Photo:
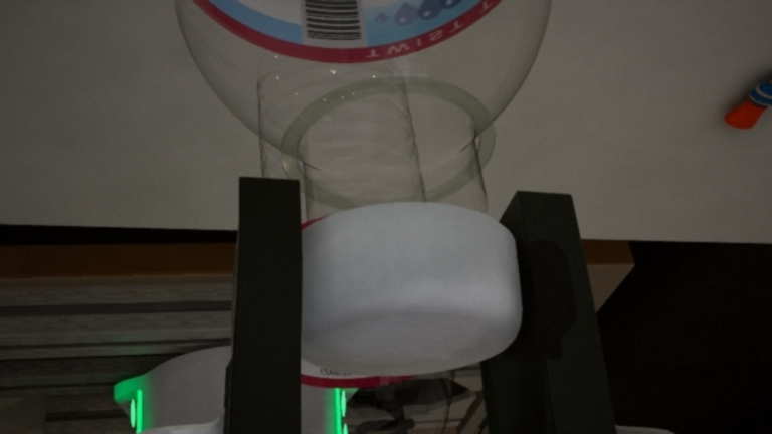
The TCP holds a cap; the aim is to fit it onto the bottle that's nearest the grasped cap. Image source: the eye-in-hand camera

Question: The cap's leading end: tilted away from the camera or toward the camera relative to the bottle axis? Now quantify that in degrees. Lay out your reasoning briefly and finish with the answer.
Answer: If it were straight, the cap would be seen about 60° from end-on
It's seen about 66° from end-on
Its rear end leans 66 - 60 = 6° away from the camera, so its leading end points toward the camera
Final answer: toward, 6 deg
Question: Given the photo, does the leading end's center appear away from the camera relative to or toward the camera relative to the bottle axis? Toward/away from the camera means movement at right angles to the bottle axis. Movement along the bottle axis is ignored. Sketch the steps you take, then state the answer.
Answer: Leading end at (398, 254), bottle at (397, 219)
Gap along the axis ≈ 3.8 mm
Pushed straight on, it lands at (395, 228)
Its miss has a component of 9.2 px away from the camera
Scale that way ≈ 4.28 px/mm
Offset = 9.2 / 4.28 = 2.1 mm
Final answer: away
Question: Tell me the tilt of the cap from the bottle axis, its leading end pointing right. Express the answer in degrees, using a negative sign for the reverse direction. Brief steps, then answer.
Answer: Leading end at (398, 254)
10 mm back along its center line: (404, 332)
If it were straight, that would be at (408, 329)
The difference has a component of 5.0 px left
At about 8.59 px/mm, that's 5.0 / 8.59 = 0.6 mm
Its rear end leans asin(0.6 / 10) = 3° that way, so its leading end points right
Final answer: 3
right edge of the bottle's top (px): (488, 207)
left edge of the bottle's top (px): (306, 231)
